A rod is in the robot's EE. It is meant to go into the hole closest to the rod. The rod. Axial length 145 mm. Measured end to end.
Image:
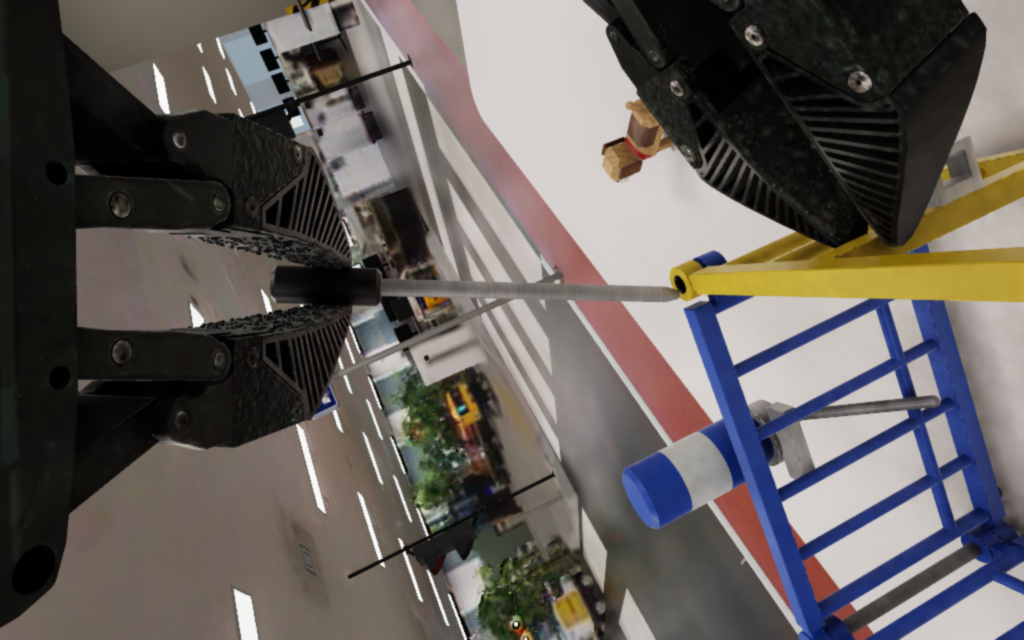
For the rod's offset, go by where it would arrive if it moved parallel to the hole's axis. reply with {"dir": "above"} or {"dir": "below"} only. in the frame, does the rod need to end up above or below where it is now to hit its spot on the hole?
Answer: {"dir": "above"}
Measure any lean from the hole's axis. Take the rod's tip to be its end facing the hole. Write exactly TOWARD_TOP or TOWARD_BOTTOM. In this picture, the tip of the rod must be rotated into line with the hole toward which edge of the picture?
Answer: TOWARD_TOP
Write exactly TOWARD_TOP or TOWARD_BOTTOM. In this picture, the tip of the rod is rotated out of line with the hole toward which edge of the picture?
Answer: TOWARD_BOTTOM
